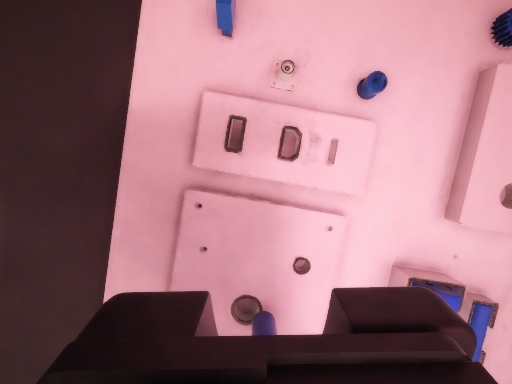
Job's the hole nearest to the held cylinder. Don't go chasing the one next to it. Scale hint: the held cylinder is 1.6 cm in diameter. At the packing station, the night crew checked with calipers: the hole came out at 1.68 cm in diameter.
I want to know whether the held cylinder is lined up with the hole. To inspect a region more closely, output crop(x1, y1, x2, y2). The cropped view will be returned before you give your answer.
crop(210, 270, 320, 380)
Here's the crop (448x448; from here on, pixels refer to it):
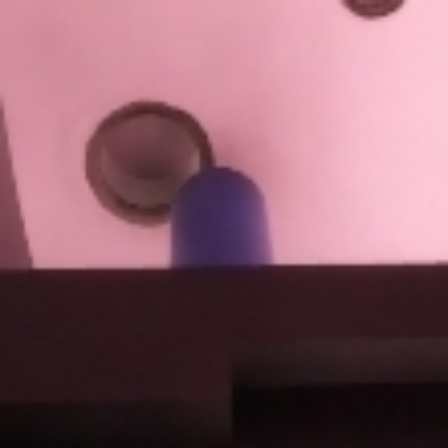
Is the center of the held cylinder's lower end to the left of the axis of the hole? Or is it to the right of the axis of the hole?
right
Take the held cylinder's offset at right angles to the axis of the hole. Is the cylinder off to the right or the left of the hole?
It's off to the right.
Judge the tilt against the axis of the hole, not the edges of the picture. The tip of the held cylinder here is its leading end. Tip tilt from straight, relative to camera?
9° away from the camera.
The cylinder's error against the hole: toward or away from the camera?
Away
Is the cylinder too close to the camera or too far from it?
Too far
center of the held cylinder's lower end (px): (219, 215)
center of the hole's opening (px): (149, 162)
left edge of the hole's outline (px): (100, 163)
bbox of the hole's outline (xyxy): [100, 115, 198, 209]
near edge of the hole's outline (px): (149, 115)
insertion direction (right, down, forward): [-0.01, -0.09, 1.00]
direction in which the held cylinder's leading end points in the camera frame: [0.01, 0.07, 1.00]
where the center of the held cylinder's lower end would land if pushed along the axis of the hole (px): (217, 191)
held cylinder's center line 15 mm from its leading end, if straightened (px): (223, 274)
